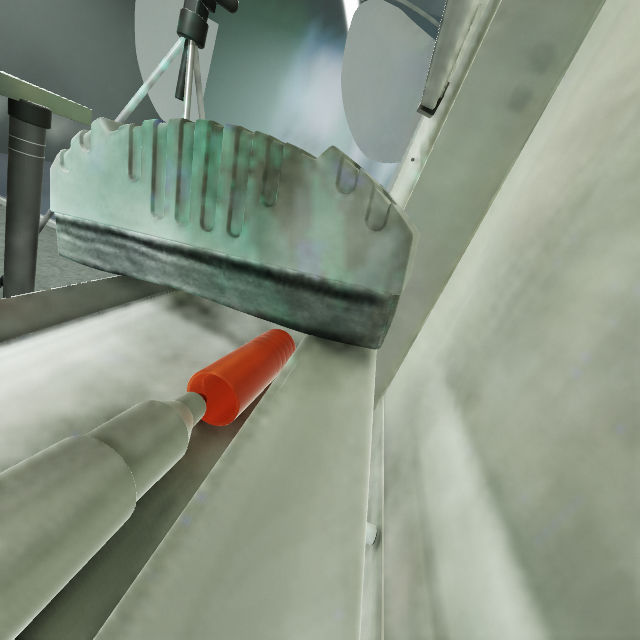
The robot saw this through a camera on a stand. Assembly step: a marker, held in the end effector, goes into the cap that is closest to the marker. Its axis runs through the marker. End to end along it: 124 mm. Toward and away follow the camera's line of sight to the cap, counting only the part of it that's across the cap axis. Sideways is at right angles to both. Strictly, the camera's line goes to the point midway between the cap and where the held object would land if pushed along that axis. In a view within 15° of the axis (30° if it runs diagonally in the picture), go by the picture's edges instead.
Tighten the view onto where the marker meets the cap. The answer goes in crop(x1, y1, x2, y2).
crop(80, 310, 250, 480)
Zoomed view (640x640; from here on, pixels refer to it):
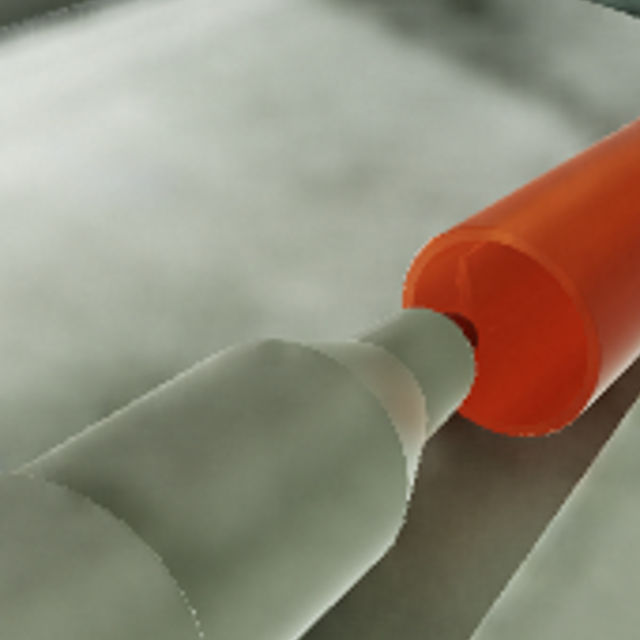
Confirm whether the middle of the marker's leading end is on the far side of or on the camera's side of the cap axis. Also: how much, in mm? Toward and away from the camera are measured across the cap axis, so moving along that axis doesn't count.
1.2 mm to the camera's side
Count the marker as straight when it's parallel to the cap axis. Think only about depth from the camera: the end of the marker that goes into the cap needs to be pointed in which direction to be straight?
Toward the camera
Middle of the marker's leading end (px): (463, 330)
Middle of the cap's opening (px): (498, 334)
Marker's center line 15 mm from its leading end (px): (304, 450)
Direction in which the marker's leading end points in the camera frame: [0.20, -0.19, 0.96]
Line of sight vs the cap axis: 45°
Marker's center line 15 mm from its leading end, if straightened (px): (286, 461)
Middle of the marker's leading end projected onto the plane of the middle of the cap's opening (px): (493, 307)
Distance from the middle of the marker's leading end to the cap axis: 2.0 mm
